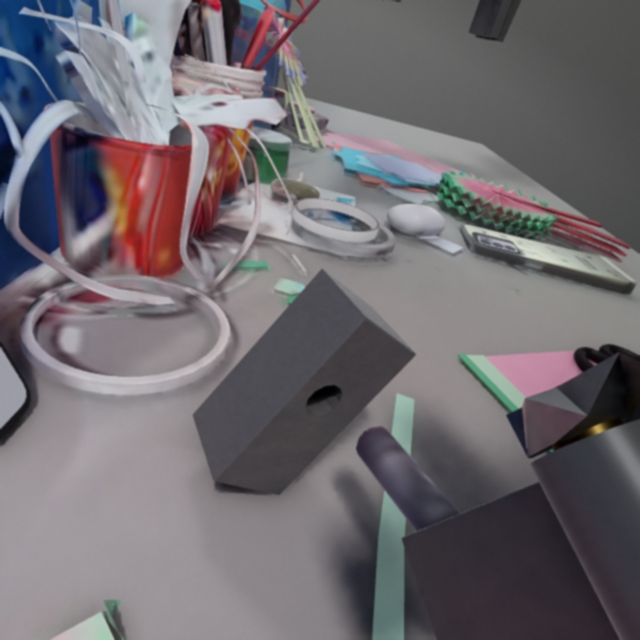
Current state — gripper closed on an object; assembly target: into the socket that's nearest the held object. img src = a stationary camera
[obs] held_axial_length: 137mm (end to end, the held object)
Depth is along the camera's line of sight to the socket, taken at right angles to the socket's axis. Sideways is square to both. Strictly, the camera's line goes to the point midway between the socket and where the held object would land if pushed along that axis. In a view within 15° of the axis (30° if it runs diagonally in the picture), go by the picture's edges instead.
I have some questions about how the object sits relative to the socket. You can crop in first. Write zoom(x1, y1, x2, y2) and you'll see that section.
zoom(250, 360, 510, 620)
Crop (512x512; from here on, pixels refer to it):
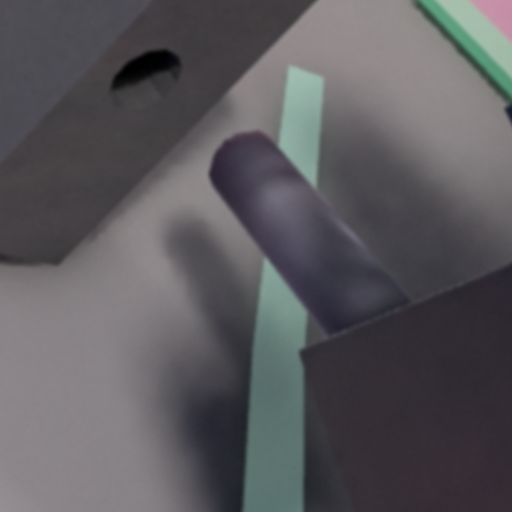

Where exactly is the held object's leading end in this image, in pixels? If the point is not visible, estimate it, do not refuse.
(235,152)

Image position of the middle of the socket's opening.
(146,80)

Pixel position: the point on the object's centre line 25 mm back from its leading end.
(336,280)

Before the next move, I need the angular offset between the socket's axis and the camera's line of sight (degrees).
53°

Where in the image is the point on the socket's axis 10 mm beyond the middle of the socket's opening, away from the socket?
(174,124)

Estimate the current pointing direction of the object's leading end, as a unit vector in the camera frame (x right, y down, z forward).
[-0.43, -0.45, 0.78]

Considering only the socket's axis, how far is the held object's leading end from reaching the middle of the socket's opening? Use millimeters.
17.6 mm

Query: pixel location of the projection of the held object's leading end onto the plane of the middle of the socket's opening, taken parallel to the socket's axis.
(181,72)

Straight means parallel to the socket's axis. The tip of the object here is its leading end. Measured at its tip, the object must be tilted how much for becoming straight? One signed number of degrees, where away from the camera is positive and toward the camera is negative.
-6°

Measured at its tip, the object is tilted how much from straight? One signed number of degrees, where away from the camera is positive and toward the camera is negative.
+6°

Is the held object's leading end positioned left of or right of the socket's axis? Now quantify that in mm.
Right, 5.4 mm

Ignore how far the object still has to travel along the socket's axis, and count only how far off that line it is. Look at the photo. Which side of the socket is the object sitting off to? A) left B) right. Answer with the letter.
B

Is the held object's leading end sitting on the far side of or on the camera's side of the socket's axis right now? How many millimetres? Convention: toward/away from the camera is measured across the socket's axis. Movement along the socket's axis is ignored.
Far side, 3.6 mm

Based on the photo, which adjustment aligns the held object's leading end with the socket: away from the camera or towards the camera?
Towards

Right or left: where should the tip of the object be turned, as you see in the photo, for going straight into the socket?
right

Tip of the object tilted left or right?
Left
